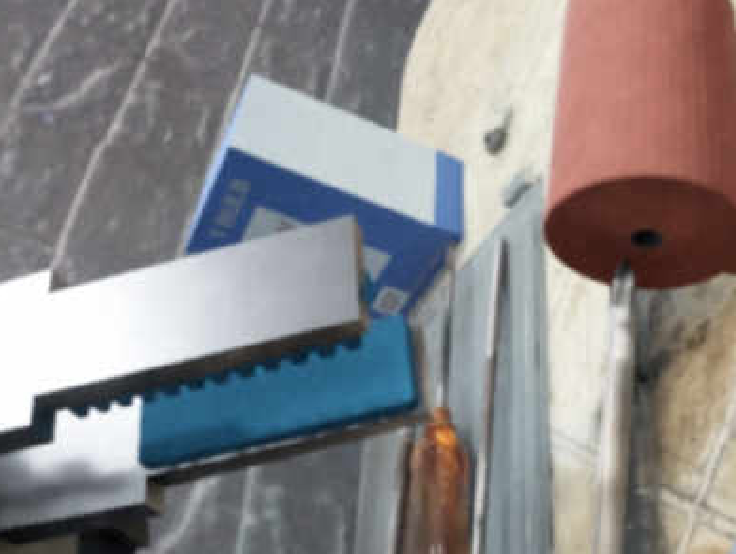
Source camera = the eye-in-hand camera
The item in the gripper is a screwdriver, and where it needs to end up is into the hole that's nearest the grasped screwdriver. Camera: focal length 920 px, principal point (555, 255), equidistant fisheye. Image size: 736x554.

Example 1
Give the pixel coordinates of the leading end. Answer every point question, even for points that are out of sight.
(626, 259)
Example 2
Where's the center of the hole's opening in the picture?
(646, 238)
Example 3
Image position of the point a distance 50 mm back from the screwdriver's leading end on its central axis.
(608, 513)
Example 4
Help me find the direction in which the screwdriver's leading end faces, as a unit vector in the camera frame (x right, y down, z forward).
[0.09, -0.88, 0.47]
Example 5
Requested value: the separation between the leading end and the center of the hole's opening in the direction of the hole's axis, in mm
3 mm
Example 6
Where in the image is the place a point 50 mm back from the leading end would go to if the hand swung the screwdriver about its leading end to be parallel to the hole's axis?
(615, 509)
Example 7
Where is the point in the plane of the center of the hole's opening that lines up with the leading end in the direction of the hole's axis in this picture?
(627, 246)
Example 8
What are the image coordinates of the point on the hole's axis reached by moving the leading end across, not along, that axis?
(646, 251)
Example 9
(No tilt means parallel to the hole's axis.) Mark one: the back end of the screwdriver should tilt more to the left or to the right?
right
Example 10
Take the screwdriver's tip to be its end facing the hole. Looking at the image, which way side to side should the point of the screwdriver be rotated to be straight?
Left
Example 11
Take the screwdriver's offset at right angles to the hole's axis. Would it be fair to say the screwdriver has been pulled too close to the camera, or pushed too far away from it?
pushed
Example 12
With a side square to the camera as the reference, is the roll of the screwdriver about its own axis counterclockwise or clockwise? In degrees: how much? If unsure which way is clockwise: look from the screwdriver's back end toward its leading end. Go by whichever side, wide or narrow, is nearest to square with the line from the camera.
Can't tell exactly from this view: probably between 11° clockwise and 19° counterclockwise. A closer look or another angle would help.
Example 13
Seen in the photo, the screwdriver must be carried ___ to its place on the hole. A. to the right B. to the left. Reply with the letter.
A
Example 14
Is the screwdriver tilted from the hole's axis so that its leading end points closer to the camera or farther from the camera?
closer
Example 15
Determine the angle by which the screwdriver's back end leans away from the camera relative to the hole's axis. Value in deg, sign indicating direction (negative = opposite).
4
